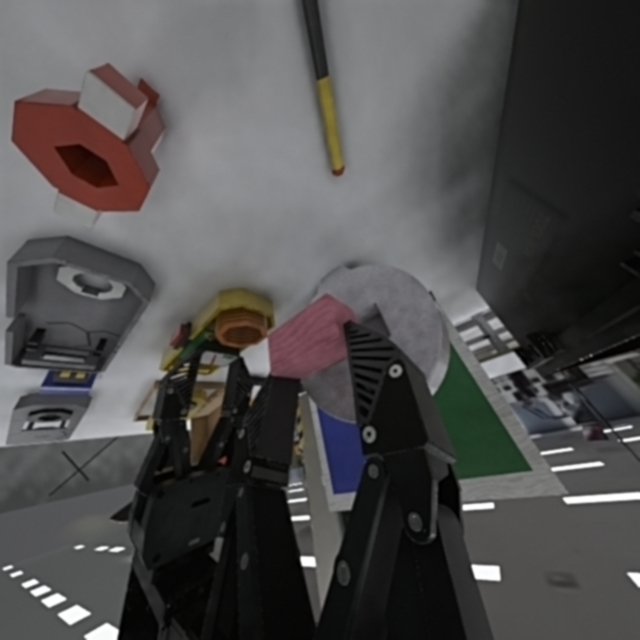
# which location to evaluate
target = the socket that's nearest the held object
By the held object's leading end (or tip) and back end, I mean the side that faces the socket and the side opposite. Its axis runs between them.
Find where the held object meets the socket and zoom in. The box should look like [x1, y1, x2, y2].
[270, 280, 420, 430]
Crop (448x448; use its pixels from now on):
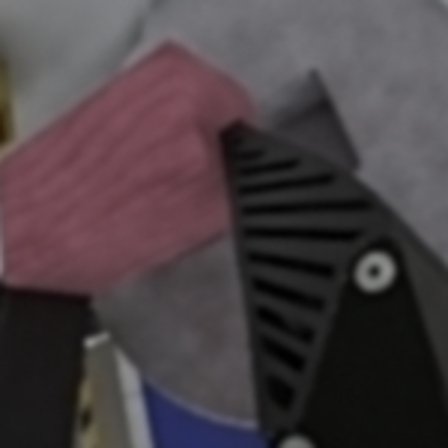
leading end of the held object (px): (169, 194)
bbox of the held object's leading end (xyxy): [77, 84, 291, 297]
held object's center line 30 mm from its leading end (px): (92, 168)
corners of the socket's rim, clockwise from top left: (149, 164), (315, 64), (363, 167), (173, 260)
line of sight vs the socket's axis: 34 deg
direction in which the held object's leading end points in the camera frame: [0.63, 0.29, 0.72]
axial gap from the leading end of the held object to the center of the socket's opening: 27 mm
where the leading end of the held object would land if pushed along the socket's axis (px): (222, 213)
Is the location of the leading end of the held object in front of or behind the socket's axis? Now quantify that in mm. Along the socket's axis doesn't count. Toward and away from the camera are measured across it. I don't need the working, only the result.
0 mm
